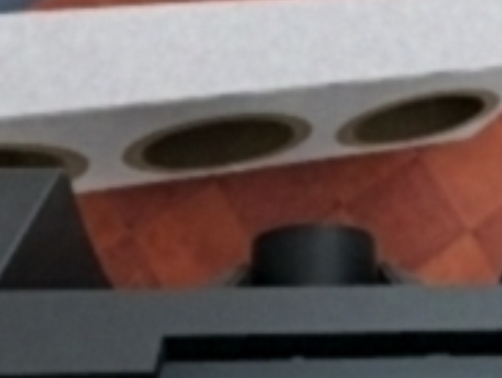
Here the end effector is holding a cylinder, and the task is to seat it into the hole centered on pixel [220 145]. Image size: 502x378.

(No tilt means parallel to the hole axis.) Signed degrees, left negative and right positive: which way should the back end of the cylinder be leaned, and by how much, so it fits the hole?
+10.3°
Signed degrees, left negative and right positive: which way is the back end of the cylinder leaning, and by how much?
-10.3°
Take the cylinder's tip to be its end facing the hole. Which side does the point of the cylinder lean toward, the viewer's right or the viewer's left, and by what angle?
The viewer's right, 10.3°
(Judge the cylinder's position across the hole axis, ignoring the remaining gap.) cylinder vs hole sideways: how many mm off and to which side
18.4 mm, right
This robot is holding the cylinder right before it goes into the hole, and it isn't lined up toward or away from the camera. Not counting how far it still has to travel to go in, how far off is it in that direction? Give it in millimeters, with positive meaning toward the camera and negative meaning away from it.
-8.4 mm
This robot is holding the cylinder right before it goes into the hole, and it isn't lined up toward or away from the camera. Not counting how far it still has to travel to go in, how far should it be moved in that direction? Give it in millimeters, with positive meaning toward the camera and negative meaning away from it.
+8.4 mm
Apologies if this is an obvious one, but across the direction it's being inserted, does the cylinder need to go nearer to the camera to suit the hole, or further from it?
nearer
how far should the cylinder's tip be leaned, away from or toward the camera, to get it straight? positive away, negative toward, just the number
-7.9°
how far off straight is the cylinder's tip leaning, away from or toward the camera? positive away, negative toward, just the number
+7.9°
